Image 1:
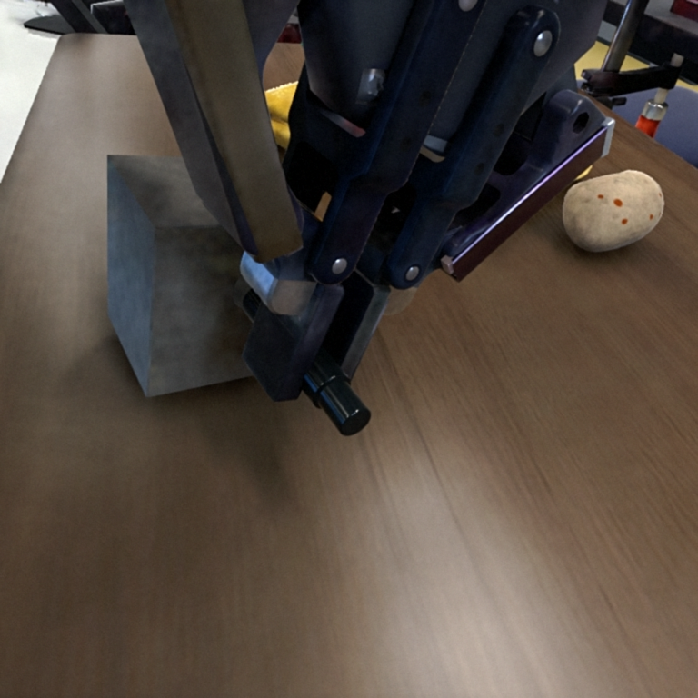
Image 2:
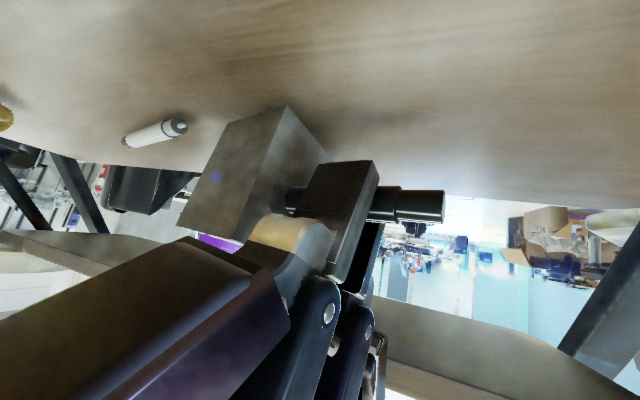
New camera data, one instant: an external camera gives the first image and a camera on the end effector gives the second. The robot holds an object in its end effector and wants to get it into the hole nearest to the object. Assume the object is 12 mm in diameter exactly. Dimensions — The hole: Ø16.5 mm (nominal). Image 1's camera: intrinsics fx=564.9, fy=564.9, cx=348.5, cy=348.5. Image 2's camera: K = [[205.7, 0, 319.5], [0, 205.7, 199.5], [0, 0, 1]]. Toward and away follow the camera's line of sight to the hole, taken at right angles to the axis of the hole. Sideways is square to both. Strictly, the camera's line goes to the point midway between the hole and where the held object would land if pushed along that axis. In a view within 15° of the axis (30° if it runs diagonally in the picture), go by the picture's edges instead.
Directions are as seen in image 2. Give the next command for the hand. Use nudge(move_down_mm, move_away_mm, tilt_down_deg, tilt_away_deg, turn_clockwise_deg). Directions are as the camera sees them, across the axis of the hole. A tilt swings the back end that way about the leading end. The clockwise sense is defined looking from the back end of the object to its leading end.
nudge(-0.2, -1.5, 0, 1, 0)
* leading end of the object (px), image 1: (259, 299)
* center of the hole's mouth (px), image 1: (257, 288)
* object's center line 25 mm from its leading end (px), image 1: (297, 348)
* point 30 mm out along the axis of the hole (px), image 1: (301, 346)
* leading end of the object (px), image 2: (293, 200)
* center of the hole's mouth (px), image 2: (283, 199)
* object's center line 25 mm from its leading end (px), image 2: (344, 202)
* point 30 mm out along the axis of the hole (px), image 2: (342, 202)
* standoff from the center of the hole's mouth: 5 mm
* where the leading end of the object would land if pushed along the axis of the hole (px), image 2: (285, 200)
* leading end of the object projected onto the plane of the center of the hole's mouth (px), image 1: (252, 290)
